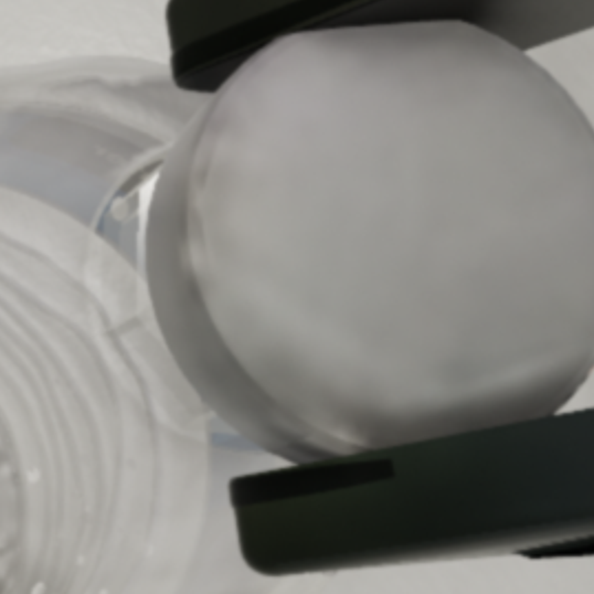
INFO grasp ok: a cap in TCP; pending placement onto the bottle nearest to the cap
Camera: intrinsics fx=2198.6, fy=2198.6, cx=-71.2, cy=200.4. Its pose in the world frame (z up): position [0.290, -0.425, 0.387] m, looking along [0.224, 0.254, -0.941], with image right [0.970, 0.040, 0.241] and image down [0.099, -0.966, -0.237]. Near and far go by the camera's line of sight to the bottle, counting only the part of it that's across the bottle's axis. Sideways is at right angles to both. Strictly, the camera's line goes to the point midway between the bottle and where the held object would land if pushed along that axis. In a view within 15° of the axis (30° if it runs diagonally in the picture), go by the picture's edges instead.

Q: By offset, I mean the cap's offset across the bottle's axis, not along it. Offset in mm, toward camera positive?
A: 0.9 mm
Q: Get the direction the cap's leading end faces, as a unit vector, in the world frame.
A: [0.11, 0.03, -0.99]
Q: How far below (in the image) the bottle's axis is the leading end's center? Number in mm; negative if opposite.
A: 1.9
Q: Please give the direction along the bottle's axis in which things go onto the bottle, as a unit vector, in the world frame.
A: [0.00, 0.00, -1.00]
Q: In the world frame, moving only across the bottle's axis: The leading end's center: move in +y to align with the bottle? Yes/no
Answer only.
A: yes
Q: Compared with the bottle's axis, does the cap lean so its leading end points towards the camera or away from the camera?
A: away
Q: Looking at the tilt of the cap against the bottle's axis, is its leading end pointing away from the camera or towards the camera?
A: away
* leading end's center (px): x=352, y=262
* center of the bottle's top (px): x=283, y=267
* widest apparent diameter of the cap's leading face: 436 px
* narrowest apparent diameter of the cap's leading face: 404 px
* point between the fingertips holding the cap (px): x=298, y=278
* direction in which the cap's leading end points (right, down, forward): [-0.13, 0.22, 0.97]
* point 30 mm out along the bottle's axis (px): x=477, y=164
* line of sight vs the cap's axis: 21°
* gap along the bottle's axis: 11.6 mm
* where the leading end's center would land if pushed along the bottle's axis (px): x=285, y=295
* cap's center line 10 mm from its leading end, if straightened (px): x=418, y=229
